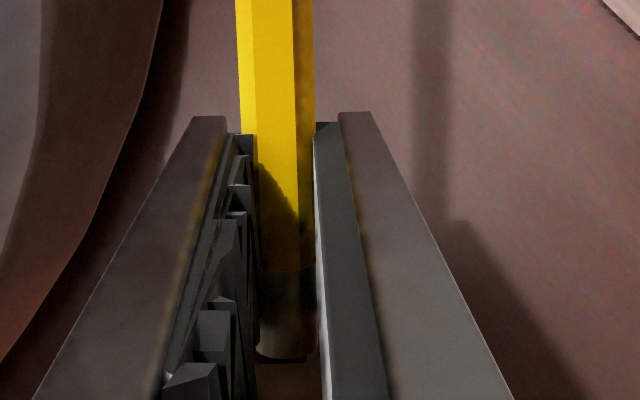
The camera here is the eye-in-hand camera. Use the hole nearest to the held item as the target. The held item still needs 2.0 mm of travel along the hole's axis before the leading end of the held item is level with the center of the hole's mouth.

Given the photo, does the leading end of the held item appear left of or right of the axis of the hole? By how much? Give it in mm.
0 mm

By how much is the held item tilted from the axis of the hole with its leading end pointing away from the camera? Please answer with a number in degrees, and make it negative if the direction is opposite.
-0.6

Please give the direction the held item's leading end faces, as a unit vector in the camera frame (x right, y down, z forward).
[0.03, 0.98, 0.21]

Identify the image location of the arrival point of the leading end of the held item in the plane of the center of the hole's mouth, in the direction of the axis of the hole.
(287, 361)

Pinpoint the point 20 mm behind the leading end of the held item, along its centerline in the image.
(280, 174)

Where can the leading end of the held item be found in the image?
(286, 345)

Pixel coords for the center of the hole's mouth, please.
(283, 346)

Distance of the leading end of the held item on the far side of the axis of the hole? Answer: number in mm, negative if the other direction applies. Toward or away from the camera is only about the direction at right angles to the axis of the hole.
-4

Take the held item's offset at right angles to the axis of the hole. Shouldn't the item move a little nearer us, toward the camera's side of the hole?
No

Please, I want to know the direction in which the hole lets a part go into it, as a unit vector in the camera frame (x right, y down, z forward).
[0.02, 0.97, 0.22]

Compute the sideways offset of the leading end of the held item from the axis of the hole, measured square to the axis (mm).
4

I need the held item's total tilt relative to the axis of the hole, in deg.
0.8
